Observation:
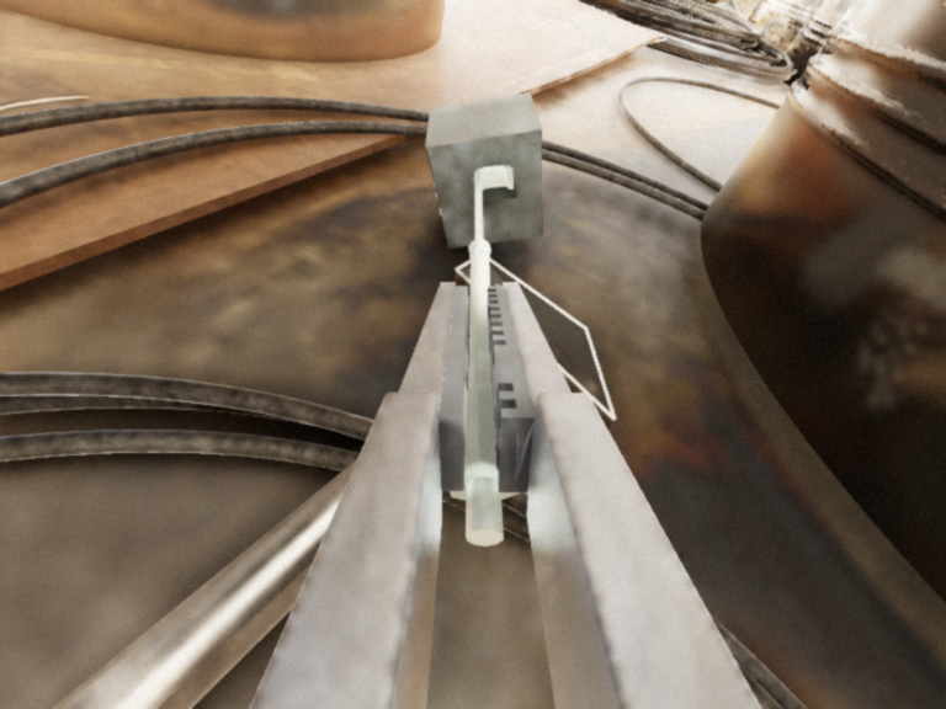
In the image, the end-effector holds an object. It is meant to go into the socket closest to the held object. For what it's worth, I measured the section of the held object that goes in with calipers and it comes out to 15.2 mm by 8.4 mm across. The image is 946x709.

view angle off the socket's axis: 28°
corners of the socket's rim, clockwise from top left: (471, 177), (516, 170), (518, 197), (475, 203)
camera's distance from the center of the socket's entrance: 18.8 cm
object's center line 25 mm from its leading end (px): (496, 198)

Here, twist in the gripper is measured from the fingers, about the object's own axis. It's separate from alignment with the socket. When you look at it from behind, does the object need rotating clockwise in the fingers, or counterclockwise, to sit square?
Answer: clockwise

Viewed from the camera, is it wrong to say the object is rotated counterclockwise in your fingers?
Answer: No
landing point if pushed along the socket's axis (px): (493, 172)
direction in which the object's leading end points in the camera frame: [0.00, -0.66, 0.75]
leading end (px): (493, 176)
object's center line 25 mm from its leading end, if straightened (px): (497, 208)
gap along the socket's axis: 3 mm

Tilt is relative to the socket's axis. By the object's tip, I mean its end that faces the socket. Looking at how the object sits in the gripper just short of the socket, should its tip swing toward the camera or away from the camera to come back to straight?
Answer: Its tip should swing 8° toward the camera.

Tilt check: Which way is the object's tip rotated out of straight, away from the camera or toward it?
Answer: The tip is rotated 8° away from the camera.

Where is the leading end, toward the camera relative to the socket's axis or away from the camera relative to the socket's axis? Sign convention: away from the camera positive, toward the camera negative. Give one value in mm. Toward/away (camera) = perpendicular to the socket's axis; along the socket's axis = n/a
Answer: -7
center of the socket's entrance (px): (495, 187)
